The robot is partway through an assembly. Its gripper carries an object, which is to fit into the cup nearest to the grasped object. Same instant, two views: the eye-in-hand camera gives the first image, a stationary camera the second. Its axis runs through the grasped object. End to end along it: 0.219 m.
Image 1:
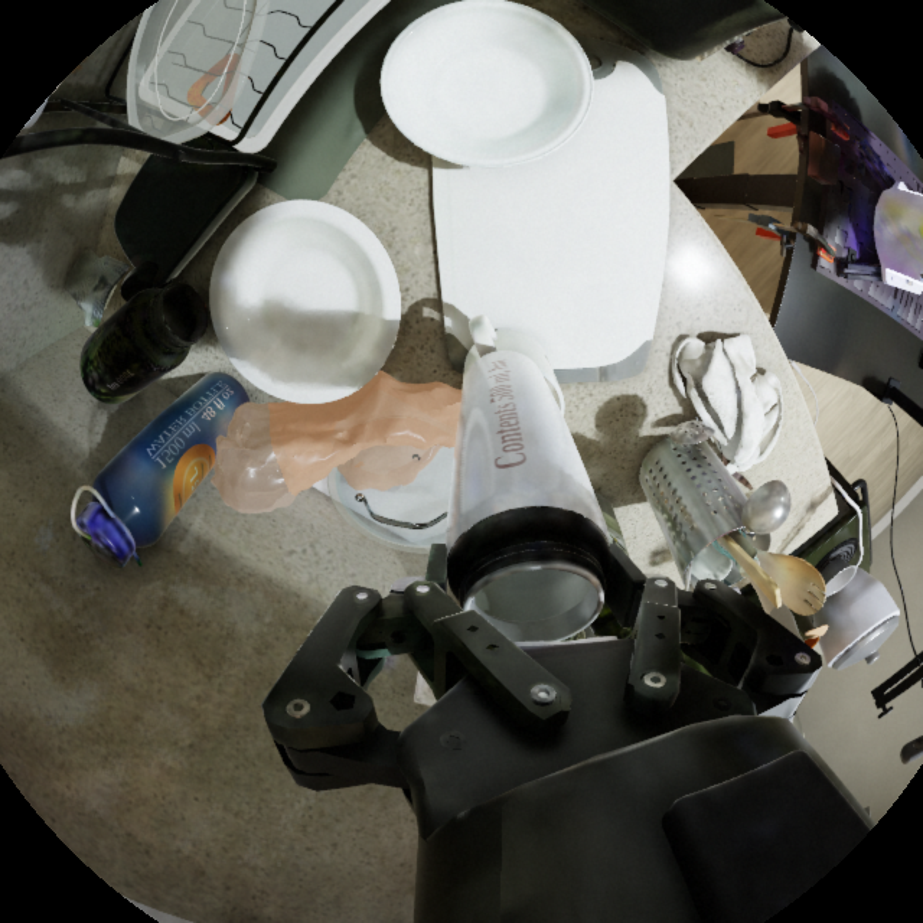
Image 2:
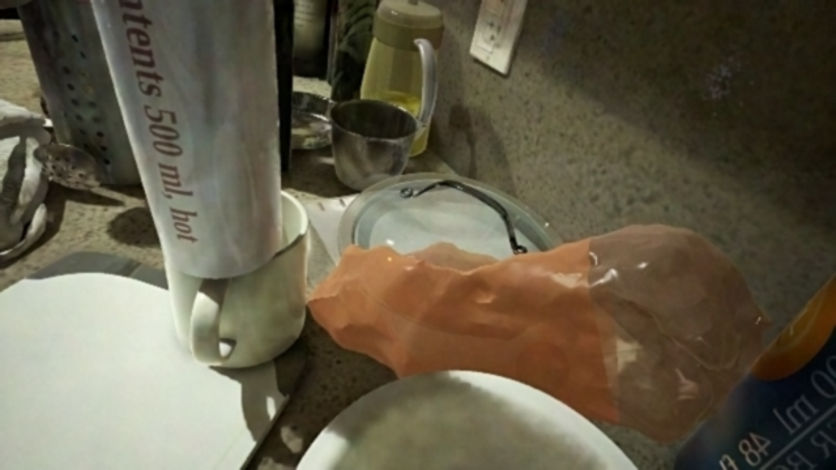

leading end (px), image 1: (504, 389)
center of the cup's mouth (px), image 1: (513, 411)
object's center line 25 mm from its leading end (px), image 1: (506, 401)
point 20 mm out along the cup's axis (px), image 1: (514, 423)
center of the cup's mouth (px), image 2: (236, 218)
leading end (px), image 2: (224, 238)
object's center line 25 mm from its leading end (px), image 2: (219, 206)
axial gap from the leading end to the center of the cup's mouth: 3.3 mm
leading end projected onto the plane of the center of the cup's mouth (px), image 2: (224, 242)
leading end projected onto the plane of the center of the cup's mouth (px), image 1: (504, 387)
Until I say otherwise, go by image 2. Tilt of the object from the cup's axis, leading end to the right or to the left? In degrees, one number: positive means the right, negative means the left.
+3
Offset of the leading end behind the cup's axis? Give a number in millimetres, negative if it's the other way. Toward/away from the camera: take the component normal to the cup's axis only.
-23.7
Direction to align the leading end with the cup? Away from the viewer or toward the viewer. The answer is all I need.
away
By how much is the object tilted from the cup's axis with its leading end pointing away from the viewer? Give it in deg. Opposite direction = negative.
+3
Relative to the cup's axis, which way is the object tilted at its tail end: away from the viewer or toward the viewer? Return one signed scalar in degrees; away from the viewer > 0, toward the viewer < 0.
-3
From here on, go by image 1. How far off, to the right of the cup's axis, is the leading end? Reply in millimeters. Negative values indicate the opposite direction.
-5.1
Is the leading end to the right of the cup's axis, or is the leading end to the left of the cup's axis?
left
